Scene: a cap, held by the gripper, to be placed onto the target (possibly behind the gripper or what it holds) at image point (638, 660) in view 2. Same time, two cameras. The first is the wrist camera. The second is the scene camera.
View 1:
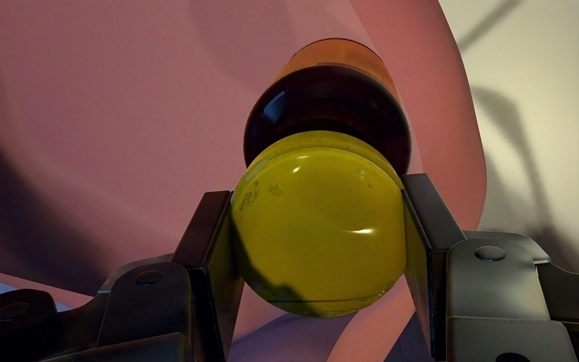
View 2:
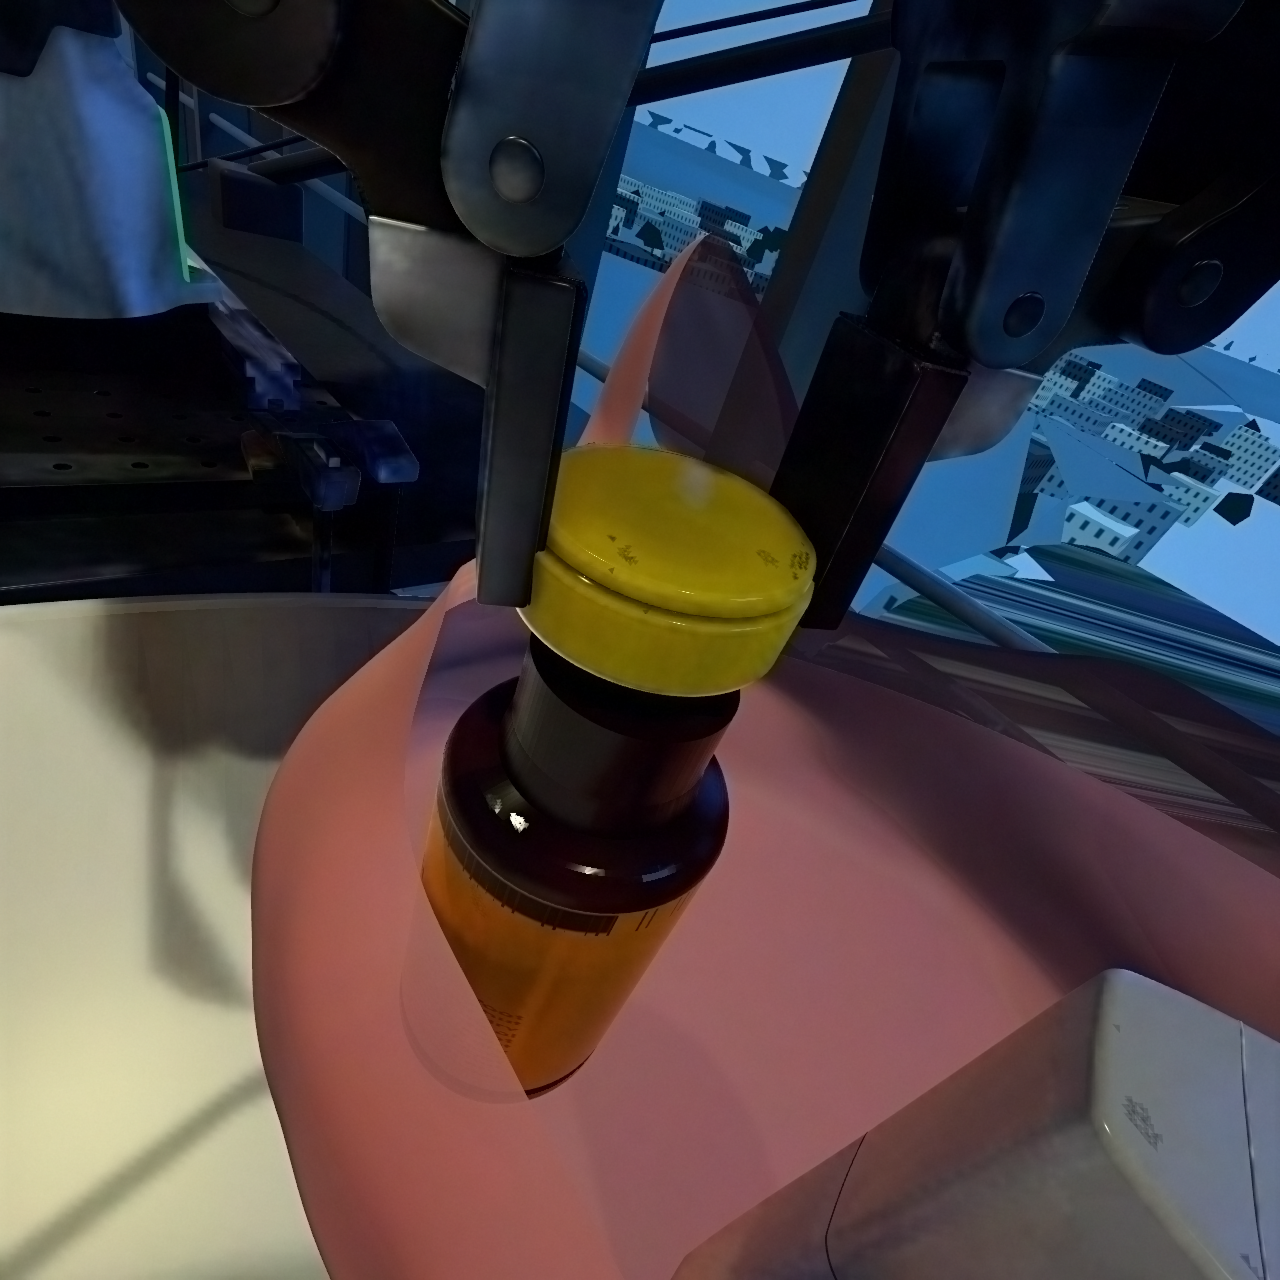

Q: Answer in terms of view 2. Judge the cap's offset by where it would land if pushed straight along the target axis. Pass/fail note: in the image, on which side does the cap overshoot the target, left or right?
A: Left

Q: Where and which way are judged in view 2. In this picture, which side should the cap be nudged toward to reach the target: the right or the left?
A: It should be nudged toward the right.

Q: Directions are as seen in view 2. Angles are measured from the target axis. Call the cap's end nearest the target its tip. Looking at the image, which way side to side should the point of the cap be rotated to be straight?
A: Left

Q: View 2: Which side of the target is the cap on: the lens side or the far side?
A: the far side

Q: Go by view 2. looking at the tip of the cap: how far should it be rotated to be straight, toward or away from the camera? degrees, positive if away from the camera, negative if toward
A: -2°

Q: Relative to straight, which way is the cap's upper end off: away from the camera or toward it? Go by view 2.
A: Its upper end is off toward the camera.

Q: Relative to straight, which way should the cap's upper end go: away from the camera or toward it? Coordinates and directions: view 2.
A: Its upper end should go away from the camera.
